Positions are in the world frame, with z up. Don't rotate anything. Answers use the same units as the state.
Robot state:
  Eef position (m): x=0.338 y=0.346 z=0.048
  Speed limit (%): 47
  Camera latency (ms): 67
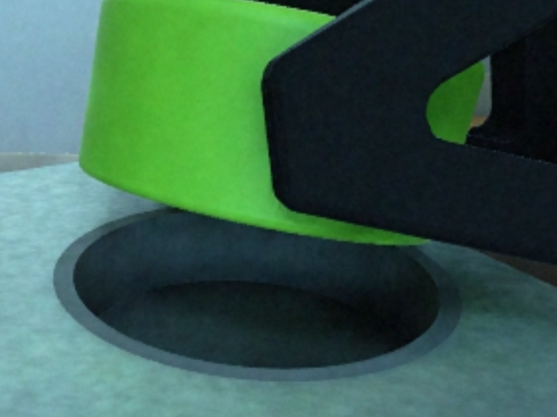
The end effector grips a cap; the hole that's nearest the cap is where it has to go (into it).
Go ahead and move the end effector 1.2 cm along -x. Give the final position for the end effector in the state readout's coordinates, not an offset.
x=0.326 y=0.346 z=0.048
